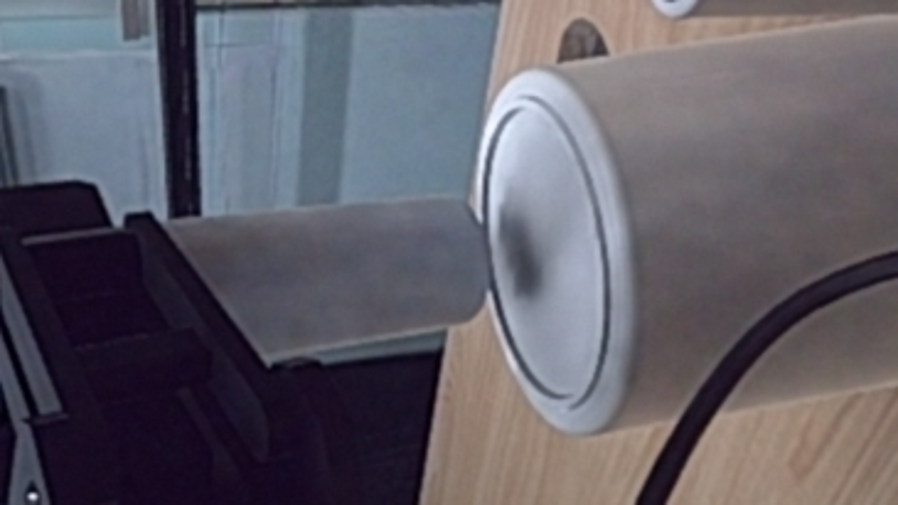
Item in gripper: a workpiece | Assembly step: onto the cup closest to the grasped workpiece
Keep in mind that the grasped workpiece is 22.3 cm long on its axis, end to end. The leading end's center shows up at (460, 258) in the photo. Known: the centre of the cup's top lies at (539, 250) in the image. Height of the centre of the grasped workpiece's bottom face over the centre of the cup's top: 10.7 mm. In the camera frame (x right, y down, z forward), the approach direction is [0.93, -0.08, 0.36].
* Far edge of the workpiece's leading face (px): (432, 262)
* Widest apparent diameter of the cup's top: 370 px
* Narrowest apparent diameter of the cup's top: 143 px
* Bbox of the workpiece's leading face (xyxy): [431, 194, 493, 323]
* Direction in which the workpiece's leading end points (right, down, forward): [0.85, -0.03, 0.52]
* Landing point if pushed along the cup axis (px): (513, 251)

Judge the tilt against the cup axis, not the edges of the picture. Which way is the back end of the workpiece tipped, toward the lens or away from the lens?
Toward the lens

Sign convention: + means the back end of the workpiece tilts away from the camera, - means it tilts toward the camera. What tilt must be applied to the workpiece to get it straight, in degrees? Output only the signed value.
+10

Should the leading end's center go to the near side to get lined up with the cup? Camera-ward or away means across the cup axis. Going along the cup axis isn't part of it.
Yes

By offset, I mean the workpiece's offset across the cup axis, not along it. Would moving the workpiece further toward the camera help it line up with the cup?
Yes
